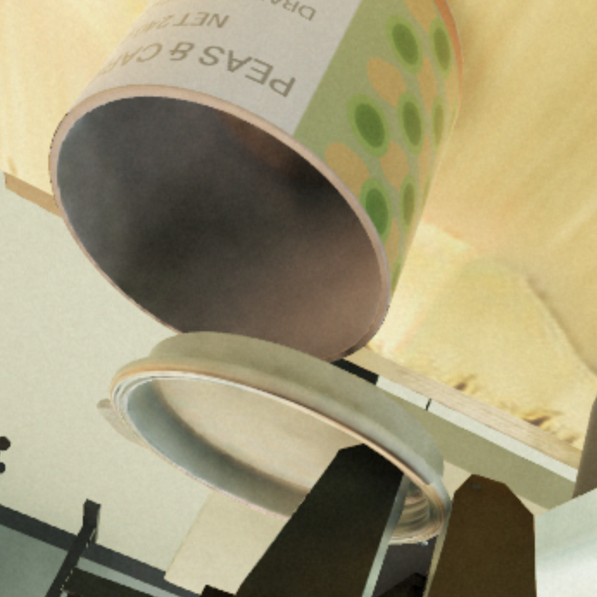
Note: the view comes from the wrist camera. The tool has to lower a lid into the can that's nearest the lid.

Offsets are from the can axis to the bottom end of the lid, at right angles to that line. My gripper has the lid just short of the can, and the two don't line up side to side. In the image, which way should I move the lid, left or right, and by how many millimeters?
Left, 24.9 mm

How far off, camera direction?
12.5 mm too far from the camera.

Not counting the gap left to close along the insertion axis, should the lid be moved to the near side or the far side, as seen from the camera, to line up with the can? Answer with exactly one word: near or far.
near

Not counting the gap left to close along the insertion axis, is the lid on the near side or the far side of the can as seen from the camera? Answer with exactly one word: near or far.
far

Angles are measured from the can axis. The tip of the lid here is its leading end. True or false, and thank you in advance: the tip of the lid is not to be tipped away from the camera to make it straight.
False
